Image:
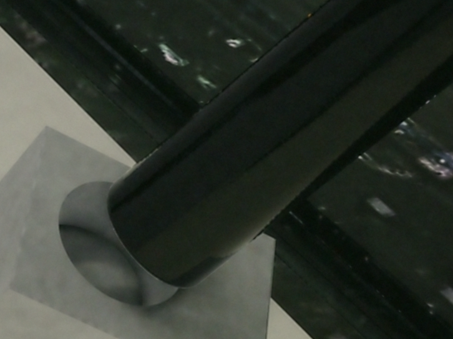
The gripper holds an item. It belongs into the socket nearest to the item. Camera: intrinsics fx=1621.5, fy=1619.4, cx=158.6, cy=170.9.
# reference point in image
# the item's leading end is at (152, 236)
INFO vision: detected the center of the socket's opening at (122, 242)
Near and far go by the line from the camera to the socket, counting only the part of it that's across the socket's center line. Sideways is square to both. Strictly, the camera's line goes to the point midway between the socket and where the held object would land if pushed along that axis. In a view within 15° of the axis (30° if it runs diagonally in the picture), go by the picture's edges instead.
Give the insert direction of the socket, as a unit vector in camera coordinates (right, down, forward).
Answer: [-0.51, 0.55, 0.66]
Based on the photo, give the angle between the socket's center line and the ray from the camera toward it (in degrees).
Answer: 46°
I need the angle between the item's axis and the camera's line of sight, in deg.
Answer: 62°
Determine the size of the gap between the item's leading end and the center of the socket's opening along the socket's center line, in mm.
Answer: 7 mm
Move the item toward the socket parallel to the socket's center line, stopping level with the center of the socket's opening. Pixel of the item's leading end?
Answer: (139, 248)
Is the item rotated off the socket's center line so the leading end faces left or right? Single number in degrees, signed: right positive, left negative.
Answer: -5
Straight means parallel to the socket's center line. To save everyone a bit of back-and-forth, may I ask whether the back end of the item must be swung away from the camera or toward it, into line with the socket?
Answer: Toward
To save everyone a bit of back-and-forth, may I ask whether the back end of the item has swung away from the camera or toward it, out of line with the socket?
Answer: Away
